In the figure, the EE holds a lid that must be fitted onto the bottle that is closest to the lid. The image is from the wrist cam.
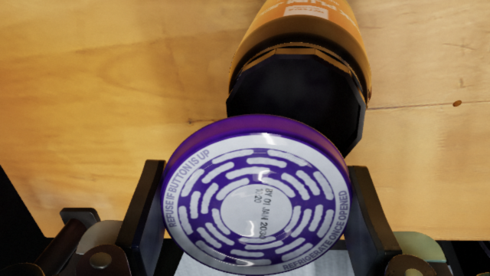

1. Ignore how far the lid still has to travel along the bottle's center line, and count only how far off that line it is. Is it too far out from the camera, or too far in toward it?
Too far out from the camera, 11 mm.

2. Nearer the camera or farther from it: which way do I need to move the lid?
Nearer the camera.

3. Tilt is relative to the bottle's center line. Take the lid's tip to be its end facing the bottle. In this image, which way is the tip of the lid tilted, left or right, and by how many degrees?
Left, 10 degrees

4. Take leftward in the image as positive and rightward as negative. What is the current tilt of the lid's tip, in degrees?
10°

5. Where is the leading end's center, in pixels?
[255, 195]

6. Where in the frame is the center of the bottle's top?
[293, 120]

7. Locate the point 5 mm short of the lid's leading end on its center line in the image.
[256, 205]

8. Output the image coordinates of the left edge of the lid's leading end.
[161, 187]

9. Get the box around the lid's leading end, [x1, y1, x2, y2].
[162, 112, 349, 258]

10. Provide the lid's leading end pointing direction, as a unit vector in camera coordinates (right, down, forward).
[0.00, -0.53, 0.85]

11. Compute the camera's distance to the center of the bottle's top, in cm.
15.8 cm

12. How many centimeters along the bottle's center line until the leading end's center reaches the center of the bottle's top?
3.9 cm

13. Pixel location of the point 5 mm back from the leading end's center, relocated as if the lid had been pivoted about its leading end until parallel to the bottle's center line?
[253, 205]

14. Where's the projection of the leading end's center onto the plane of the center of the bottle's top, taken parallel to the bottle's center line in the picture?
[268, 138]

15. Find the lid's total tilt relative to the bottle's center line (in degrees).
10°
